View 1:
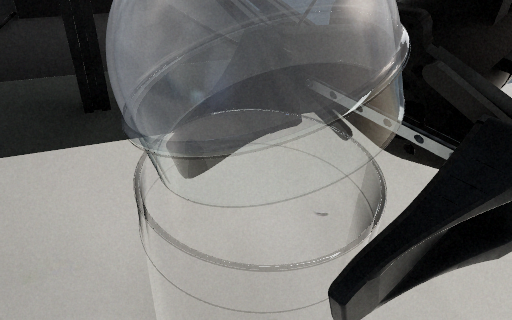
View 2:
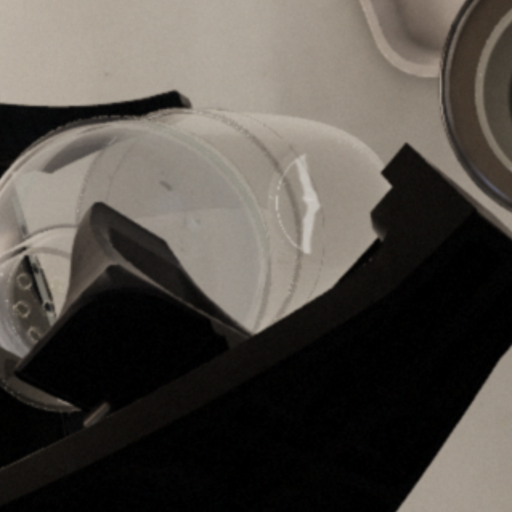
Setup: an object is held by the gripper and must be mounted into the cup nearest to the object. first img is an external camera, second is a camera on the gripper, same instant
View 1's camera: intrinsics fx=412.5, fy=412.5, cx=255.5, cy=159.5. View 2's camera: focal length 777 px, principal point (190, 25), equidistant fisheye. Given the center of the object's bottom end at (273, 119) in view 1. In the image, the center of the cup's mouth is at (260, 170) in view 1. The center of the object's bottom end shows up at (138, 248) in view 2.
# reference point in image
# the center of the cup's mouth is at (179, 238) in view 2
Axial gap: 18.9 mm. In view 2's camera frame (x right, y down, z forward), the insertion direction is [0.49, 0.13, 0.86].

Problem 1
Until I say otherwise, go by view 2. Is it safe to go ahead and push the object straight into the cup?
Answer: Not yet. Tilt the object's rear end 11 degrees up in the image and 16 degrees farther from the camera, pivoting on its leading end. Shift the object 1 mm up in the image and 4 mm closer to the camera. Then push it straight in.
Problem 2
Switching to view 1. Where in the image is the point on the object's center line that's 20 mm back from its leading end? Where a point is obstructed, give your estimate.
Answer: (256, 64)
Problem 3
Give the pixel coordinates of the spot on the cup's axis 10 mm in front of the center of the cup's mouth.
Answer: (262, 146)
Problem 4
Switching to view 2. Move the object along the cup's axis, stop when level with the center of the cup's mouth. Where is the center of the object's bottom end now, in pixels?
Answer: (169, 242)
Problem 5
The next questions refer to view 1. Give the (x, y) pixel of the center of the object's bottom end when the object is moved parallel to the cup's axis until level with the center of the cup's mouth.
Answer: (269, 165)
